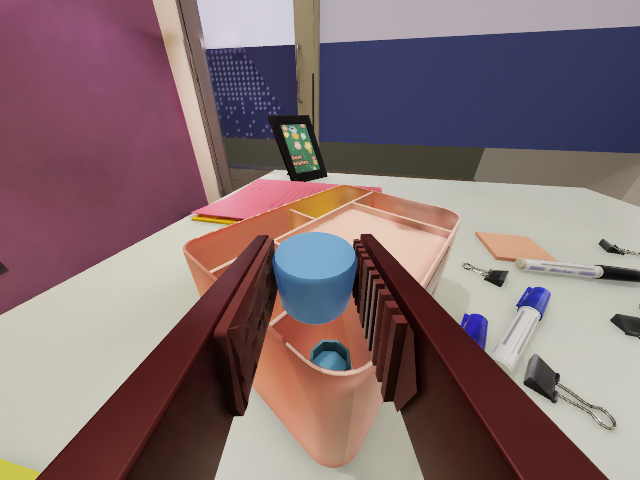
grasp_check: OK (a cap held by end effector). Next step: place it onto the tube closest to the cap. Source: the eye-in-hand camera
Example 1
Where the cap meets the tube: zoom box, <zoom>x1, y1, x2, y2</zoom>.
<zoom>170, 210, 410, 450</zoom>
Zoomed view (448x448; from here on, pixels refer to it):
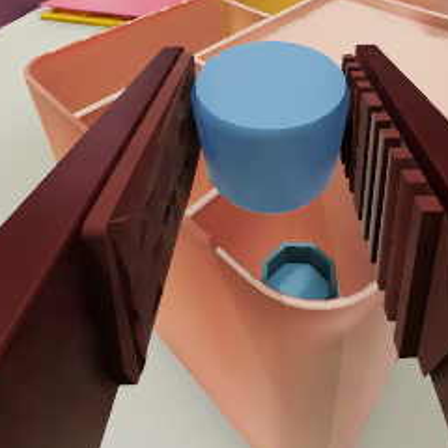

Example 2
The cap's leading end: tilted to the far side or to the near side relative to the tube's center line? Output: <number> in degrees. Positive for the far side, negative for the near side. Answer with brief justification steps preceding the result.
Leading end at [271, 162]
20 mm back along its center line: [271, 82]
If it were straight, that would be at [271, 81]
The difference has a component of 1.7 px to the near side
At about 3.23 px/mm, that's 1.7 / 3.23 = 0.5 mm
Its back end leans asin(0.5 / 20) = 1° that way, so its leading end points to the far side
Answer: 1

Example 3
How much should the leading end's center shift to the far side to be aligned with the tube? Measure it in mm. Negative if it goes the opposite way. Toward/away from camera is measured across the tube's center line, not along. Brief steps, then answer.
Leading end at [271, 162], tube at [299, 276]
Gap along the axis ≈ 41.0 mm
Pushed straight on, it lands at [271, 277]
Its miss has a component of 2.8 px to the near side
Scale that way ≈ 3.87 px/mm
Offset = 2.8 / 3.87 = 0.7 mm
Answer: 0.7

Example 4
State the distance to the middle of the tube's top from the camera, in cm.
11.6 cm

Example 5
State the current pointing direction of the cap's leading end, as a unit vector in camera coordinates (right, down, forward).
[-0.01, 0.85, 0.53]

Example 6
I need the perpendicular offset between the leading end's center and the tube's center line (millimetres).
7.1 mm
